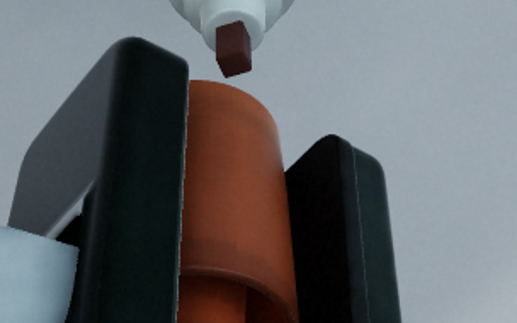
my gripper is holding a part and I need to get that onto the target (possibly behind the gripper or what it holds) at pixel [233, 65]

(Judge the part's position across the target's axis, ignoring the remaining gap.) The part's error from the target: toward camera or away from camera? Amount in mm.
Toward camera, 2 mm.

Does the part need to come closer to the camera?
No.

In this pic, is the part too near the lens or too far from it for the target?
Too near

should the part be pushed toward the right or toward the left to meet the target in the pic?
toward the right

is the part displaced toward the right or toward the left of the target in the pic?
toward the left

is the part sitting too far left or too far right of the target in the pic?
too far left
